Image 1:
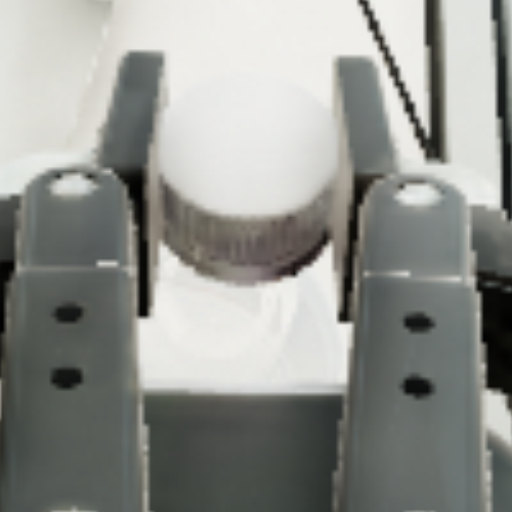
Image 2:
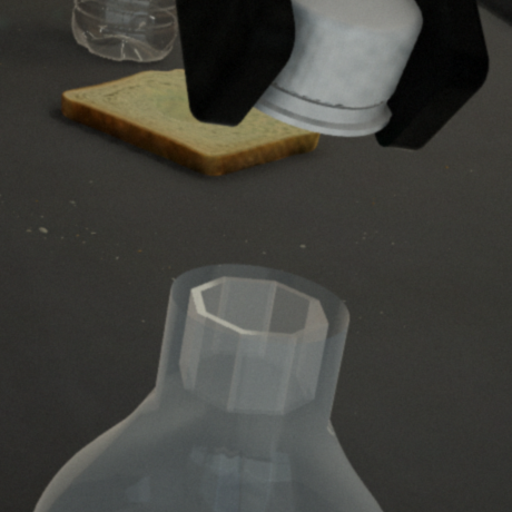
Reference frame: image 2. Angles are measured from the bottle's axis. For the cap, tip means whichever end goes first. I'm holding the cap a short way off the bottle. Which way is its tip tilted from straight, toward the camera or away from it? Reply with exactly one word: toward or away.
away

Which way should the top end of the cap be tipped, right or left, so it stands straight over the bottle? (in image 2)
It should be tipped left.
